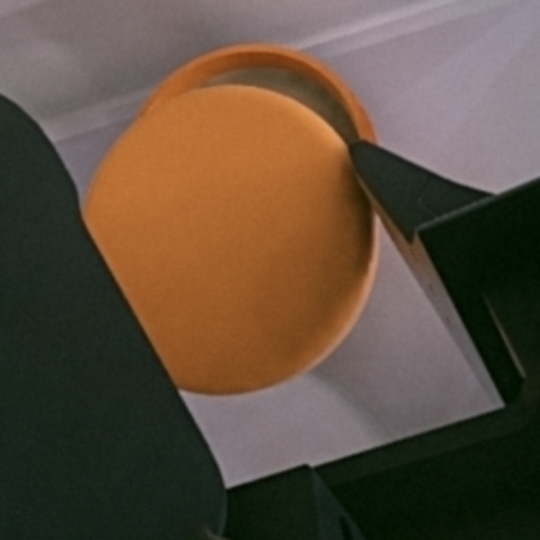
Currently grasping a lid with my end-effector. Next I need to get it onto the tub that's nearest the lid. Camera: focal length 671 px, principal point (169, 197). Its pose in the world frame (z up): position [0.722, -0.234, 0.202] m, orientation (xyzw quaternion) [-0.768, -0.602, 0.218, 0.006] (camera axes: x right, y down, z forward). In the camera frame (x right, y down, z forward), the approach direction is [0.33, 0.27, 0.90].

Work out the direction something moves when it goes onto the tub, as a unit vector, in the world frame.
[0.00, 0.00, -1.00]
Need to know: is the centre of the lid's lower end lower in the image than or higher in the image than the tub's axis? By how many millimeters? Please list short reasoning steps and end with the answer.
Bottom at (226, 239), tub at (238, 158)
Gap along the axis ≈ 7.1 mm
Pushed straight on, it lands at (233, 245)
Its miss has a component of 86.1 px toward the bottom of the picture
Scale that way ≈ 3.68 px/mm
Offset = 86.1 / 3.68 = 23.4 mm
So: lower, 23.4 mm
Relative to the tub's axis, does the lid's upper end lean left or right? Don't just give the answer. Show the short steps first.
Bottom at (226, 239)
10 mm back along its center line: (211, 234)
If it were straight, that would be at (215, 230)
The difference has a component of 4.6 px left
At about 4.14 px/mm, that's 4.6 / 4.14 = 1.1 mm
Its upper end leans asin(1.1 / 10) = 6° that way, so its bottom points right
So: left
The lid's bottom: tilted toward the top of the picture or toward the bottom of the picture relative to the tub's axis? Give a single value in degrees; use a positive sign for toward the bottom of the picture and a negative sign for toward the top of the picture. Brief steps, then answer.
Bottom at (226, 239)
10 mm back along its center line: (211, 234)
If it were straight, that would be at (215, 230)
The difference has a component of 3.1 px toward the bottom of the picture
At about 4.16 px/mm, that's 3.1 / 4.16 = 0.7 mm
Its upper end leans asin(0.7 / 10) = 4° that way, so its bottom points toward the top of the picture
So: -4
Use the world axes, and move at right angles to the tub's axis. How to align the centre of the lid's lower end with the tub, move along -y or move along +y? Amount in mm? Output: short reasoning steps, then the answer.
Move right ≈ 2.1 mm, along [0.19, 0.98, 0.00]
Move toward the bottom of the picture ≈ -23.4 mm, along [0.98, -0.19, 0.00]
y: 2.1 × 0.98 + -23.4 × -0.19 = 6.5 mm
So: +y, 6.5 mm
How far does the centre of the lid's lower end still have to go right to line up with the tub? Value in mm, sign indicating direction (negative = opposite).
2.1
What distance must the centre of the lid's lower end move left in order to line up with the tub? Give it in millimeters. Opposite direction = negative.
-2.1
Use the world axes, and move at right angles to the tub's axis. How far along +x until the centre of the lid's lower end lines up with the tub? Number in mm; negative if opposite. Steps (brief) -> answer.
Move right ≈ 2.1 mm, along [0.19, 0.98, 0.00]
Move toward the bottom of the picture ≈ -23.4 mm, along [0.98, -0.19, 0.00]
x: 2.1 × 0.19 + -23.4 × 0.98 = -22.5 mm
So: -22.5
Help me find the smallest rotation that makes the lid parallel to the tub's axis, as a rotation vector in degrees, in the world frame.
[-7, -3, 0]
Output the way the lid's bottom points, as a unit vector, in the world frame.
[-0.05, 0.12, -0.99]
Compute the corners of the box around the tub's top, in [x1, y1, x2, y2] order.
[121, 44, 369, 284]
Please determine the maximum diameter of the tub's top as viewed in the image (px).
255 px
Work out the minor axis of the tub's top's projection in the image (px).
230 px
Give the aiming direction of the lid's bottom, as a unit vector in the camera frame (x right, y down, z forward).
[0.43, 0.19, 0.88]
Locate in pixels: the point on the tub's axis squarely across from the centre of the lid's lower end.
(231, 149)
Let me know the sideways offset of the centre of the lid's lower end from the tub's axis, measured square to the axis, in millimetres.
23.5 mm
